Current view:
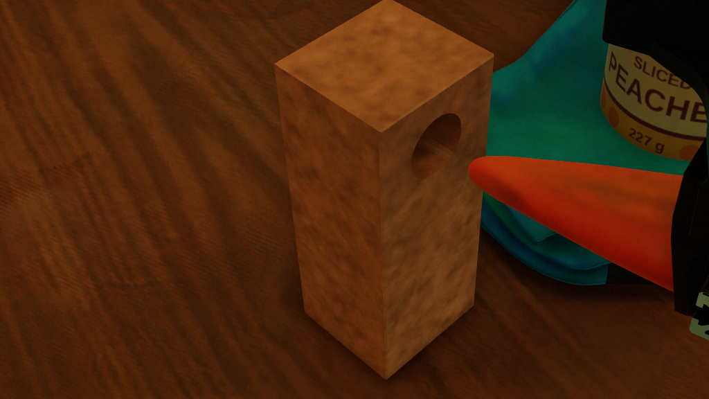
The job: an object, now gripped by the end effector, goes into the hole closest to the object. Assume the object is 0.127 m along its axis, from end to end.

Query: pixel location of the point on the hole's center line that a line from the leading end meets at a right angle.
[465, 165]

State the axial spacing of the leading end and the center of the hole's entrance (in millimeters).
9.9 mm

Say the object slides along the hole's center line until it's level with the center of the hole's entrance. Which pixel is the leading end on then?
[440, 149]

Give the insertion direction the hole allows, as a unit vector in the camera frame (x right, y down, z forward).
[-0.69, -0.49, 0.53]

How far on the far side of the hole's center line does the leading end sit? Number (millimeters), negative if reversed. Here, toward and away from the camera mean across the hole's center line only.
2.5

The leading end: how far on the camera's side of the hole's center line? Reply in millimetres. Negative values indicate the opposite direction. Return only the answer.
-2.5

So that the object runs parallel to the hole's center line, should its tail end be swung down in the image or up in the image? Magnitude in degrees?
down, 13°

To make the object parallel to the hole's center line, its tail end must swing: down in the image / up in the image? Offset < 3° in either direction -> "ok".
down

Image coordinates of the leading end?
[469, 167]
